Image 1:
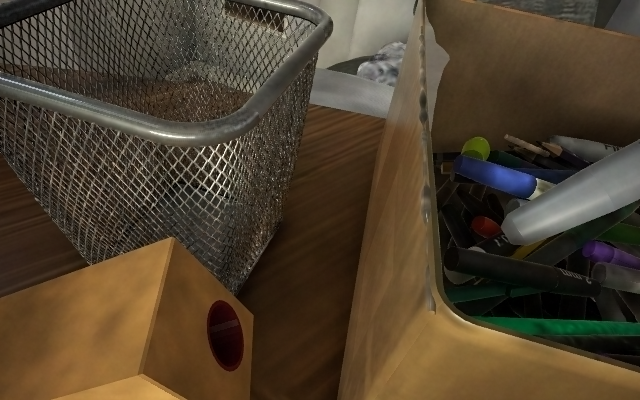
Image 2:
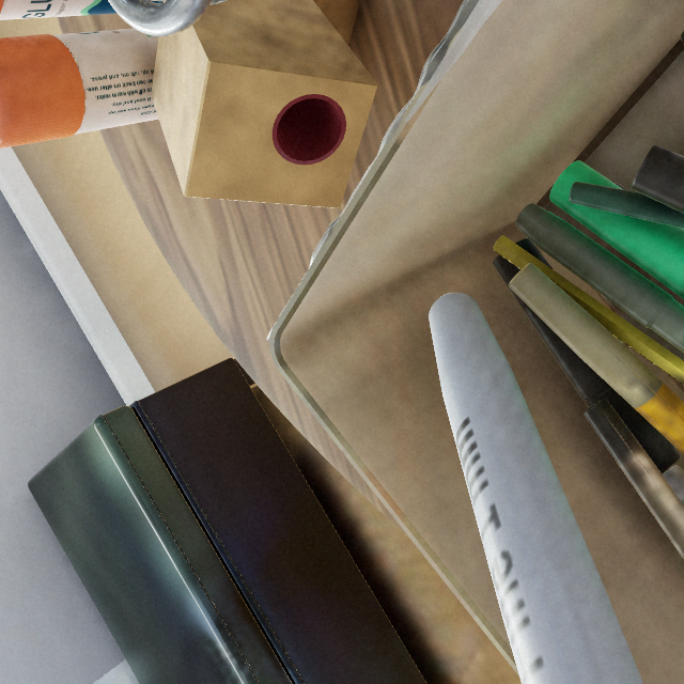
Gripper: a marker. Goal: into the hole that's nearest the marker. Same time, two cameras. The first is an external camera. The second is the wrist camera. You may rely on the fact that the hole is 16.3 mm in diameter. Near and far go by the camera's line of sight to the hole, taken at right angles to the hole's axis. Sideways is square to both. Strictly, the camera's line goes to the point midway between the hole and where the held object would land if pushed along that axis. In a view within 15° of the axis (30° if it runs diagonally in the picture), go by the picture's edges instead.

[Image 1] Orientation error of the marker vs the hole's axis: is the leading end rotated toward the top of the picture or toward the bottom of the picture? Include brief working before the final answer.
Leading end at (505, 235)
20 mm back along its center line: (589, 194)
If it were straight, that would be at (592, 209)
The difference has a component of 15.3 px toward the top of the picture
At about 4.46 px/mm, that's 15.3 / 4.46 = 3.4 mm
Its back end leans asin(3.4 / 20) = 10° that way, so its leading end points toward the bottom of the picture
Answer: Down
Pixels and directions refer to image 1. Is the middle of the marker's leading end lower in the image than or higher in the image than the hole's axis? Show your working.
Leading end at (505, 235), hole at (226, 334)
Gap along the axis ≈ 75.4 mm
Pushed straight in, it lands at (232, 317)
Its miss has a component of 15.0 px toward the top of the picture
Scale that way ≈ 3.76 px/mm
Offset = 15.0 / 3.76 = 4.0 mm
Answer: Higher
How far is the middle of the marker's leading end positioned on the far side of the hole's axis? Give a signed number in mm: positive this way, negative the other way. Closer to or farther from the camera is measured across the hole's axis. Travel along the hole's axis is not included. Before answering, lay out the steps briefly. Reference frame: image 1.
Image 1: leading end at (505, 235), hole at (226, 334)
Image 2: leading end at (450, 304), hole at (309, 130)
Let g be the gap along the axis, d the offset away from image 1's camera, and s the offset downward in image 1
s ≈ -4.0 mm
In image 1 it looks 68.5 mm out along the axis: 0.88 g + 0.48 d + 0.01 s = 68.5
In image 2 it looks 5.7 mm across the axis (right is positive): 0.99 d - 0.13 s = 5.7
Solving: g = 75.0 mm, d = 5.2 mm
Answer: 5.2
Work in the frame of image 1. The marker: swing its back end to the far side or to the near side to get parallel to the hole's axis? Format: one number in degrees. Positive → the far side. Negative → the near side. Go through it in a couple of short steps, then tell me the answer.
If it were straight, the marker would be seen about 100° from end-on
It's seen about 90° from end-on
Its back end leans 100 - 90 = 10° to the near side, so its leading end points to the far side
Answer: 10
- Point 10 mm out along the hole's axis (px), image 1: (260, 324)
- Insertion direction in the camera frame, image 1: [-0.92, 0.32, 0.20]
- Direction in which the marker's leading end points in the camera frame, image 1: [-0.80, 0.50, 0.32]
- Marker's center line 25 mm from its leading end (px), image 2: (482, 398)
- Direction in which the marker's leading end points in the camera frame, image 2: [-0.09, -0.60, 0.80]
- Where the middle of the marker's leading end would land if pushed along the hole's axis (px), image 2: (324, 107)
